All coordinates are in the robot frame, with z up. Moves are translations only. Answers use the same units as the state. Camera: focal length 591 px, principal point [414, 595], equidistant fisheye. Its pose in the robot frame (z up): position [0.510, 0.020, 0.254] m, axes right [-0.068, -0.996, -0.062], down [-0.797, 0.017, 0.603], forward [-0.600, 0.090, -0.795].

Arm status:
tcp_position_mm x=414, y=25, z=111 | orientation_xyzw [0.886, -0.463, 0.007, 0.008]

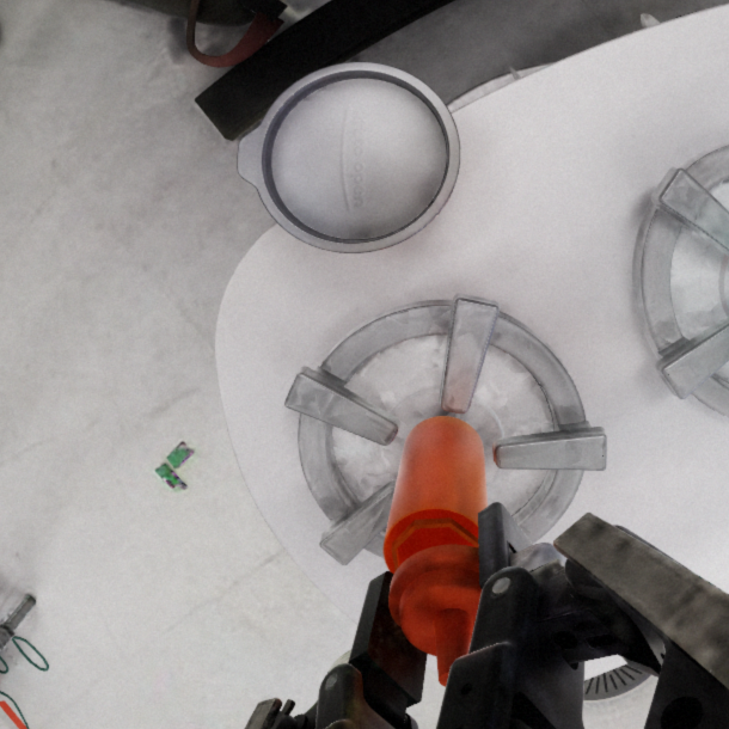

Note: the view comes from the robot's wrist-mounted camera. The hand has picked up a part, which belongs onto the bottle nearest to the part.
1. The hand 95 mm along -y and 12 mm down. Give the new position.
x=414, y=-70, z=99

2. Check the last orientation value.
[0.886, -0.463, 0.007, 0.008]

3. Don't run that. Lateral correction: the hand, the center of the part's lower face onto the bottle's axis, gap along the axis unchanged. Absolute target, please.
x=407, y=31, z=111
